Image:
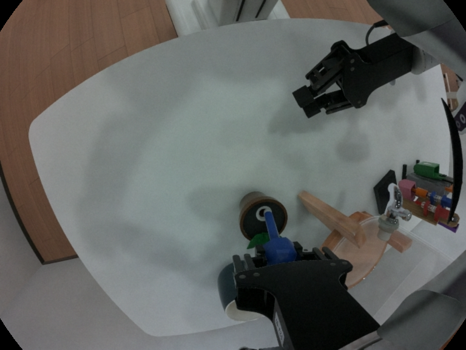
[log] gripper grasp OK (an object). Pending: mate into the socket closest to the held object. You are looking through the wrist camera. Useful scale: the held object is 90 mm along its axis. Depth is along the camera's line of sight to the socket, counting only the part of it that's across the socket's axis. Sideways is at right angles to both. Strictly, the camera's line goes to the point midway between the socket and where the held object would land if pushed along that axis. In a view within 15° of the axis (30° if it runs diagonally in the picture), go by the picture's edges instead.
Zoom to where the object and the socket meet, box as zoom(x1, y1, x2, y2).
zoom(210, 170, 310, 270)
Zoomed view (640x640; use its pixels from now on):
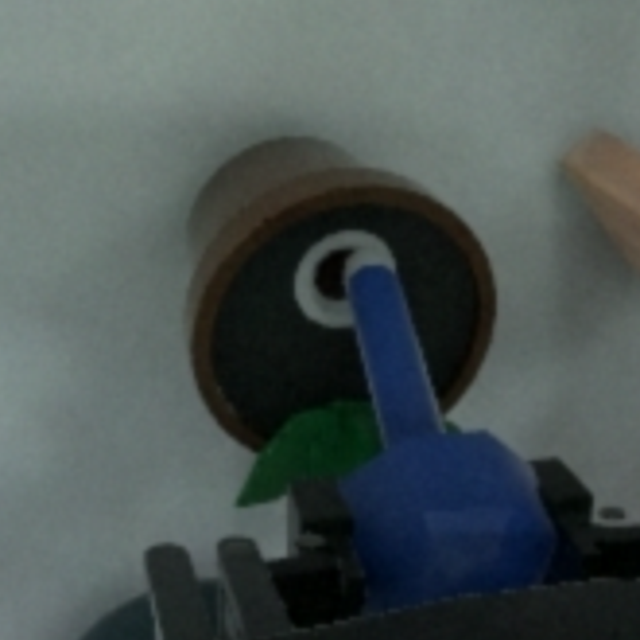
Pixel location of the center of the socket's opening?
(345, 279)
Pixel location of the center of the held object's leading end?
(365, 264)
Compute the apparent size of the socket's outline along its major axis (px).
73 px
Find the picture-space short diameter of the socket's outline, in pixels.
62 px
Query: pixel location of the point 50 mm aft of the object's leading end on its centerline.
(413, 435)
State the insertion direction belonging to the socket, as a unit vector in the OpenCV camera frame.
[-0.13, -0.23, 0.96]
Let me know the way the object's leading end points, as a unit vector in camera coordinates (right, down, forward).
[-0.02, -0.43, 0.90]
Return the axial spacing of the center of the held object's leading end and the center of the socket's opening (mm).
3 mm
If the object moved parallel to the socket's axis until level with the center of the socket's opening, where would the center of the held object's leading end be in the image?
(361, 258)
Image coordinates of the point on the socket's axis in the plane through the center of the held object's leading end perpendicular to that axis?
(349, 285)
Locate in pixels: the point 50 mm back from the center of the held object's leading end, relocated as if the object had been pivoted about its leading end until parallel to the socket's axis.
(452, 383)
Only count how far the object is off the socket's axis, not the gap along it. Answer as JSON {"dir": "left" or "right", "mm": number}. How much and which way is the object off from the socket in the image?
{"dir": "right", "mm": 5}
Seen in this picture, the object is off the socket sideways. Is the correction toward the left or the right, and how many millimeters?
Toward the left, 5 mm
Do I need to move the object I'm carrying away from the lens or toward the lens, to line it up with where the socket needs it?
I need to move it away from the lens.
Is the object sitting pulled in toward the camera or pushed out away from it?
Pulled in toward the camera, 2 mm.
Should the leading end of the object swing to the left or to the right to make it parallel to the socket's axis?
left
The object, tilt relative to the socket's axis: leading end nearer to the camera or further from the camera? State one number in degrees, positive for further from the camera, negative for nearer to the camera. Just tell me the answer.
-6
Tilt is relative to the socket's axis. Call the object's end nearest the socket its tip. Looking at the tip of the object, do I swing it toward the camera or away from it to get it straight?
Away
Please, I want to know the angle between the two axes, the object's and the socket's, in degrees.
14°
